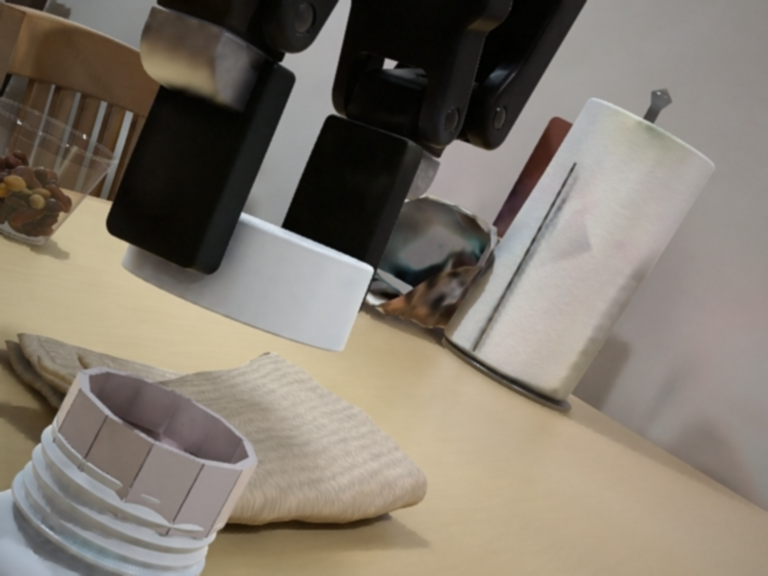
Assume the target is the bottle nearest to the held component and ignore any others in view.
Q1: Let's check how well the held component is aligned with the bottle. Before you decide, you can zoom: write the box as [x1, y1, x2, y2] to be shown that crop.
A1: [0, 126, 450, 576]
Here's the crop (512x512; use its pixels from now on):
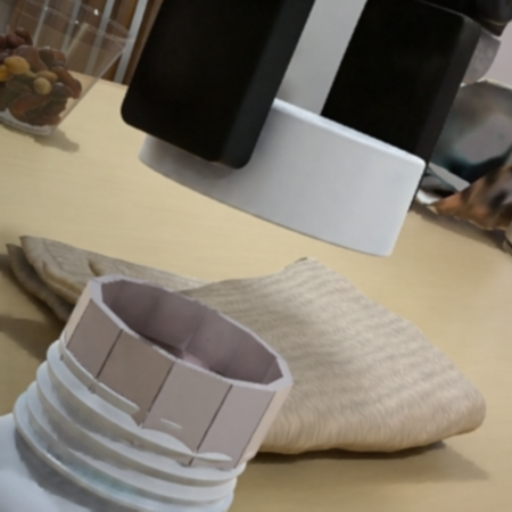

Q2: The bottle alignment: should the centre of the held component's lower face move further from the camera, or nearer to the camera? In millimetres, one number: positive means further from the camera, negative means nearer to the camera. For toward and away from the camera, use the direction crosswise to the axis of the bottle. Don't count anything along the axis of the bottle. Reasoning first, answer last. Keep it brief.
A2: Leading end at (265, 206), bottle at (192, 329)
Gap along the axis ≈ 25.2 mm
Pushed straight on, it lands at (196, 338)
Its miss has a component of 6.0 px nearer to the camera
Scale that way ≈ 1.71 px/mm
Offset = 6.0 / 1.71 = 3.5 mm
Answer: 3.5

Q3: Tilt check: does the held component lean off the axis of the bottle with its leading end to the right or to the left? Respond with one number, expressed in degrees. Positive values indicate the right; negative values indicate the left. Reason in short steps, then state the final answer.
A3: Leading end at (265, 206)
10 mm back along its center line: (287, 150)
If it were straight, that would be at (293, 153)
The difference has a component of 6.3 px to the left
At about 6.12 px/mm, that's 6.3 / 6.12 = 1.0 mm
Its rear end leans asin(1.0 / 10) = 6° that way, so its leading end points to the right
Answer: 6

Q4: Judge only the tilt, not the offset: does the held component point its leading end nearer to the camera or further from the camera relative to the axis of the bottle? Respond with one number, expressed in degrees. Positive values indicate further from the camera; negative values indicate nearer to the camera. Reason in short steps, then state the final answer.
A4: Leading end at (265, 206)
10 mm back along its center line: (287, 150)
If it were straight, that would be at (293, 153)
The difference has a component of 0.8 px further from the camera
At about 0.86 px/mm, that's 0.8 / 0.86 = 0.9 mm
Its rear end leans asin(0.9 / 10) = 5° that way, so its leading end points nearer to the camera
Answer: -5
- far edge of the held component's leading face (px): (271, 196)
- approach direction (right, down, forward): [-0.47, 0.87, 0.11]
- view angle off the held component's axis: 85°
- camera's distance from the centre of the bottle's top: 24.1 cm
